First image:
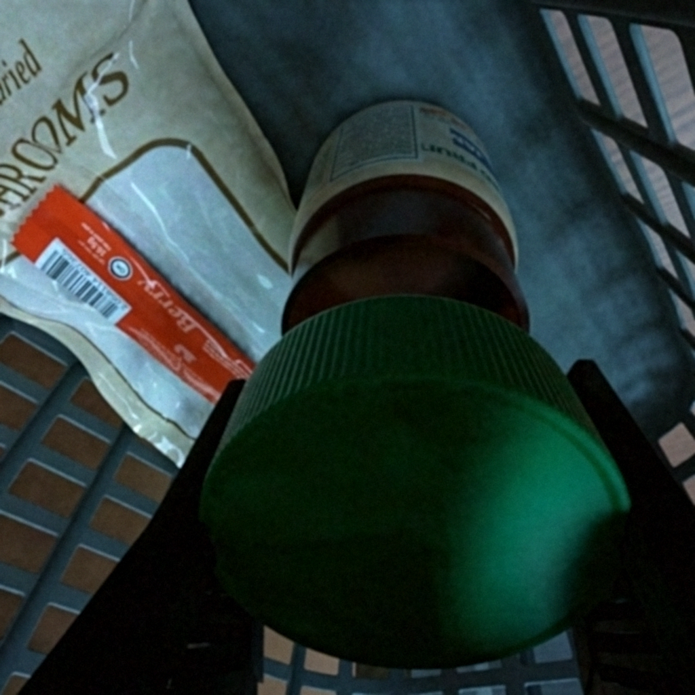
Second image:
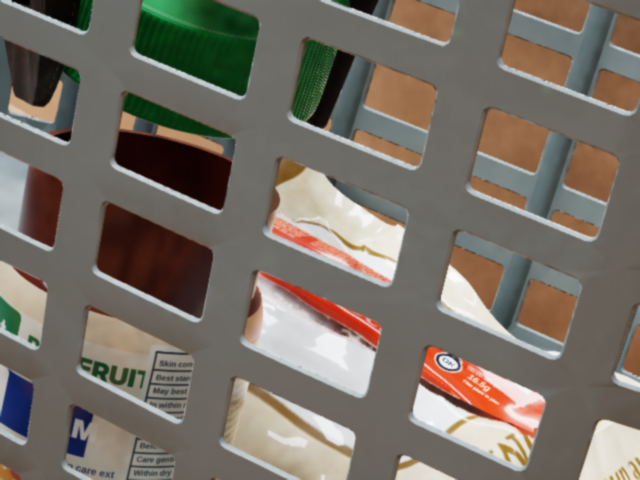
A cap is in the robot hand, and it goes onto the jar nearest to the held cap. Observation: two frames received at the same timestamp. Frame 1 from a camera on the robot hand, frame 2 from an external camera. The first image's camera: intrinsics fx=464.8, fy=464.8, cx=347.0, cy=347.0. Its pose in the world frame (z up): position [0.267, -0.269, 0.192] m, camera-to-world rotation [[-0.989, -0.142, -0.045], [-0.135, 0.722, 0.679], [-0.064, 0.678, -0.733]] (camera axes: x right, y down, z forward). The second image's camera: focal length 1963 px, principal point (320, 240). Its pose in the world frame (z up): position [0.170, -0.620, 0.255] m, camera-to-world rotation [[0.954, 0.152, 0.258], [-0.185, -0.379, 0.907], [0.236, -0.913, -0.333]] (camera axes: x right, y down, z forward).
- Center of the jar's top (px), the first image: (401, 343)
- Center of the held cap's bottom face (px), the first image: (401, 450)
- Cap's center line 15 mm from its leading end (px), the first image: (404, 507)
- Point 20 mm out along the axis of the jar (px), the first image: (403, 408)
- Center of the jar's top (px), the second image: (157, 171)
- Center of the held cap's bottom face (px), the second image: (179, 53)
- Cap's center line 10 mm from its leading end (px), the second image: (191, 16)
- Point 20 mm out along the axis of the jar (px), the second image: (175, 89)
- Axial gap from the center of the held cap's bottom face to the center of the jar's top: 0.0274 m
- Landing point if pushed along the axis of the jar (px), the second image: (154, 164)
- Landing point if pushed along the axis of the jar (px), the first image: (399, 356)
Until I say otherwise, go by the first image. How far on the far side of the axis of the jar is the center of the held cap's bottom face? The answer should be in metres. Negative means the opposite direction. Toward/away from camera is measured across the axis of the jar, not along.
0.0041
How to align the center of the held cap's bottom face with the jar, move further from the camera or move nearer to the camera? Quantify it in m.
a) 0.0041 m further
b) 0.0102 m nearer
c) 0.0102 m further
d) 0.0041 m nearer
d
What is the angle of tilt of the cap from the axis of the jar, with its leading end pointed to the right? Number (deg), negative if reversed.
-1
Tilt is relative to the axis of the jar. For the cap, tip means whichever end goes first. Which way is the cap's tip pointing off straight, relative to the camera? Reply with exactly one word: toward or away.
away
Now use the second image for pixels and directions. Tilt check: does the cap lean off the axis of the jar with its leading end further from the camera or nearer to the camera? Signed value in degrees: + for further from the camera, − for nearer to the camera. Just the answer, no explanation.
13
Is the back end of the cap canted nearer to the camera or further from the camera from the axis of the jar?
Nearer
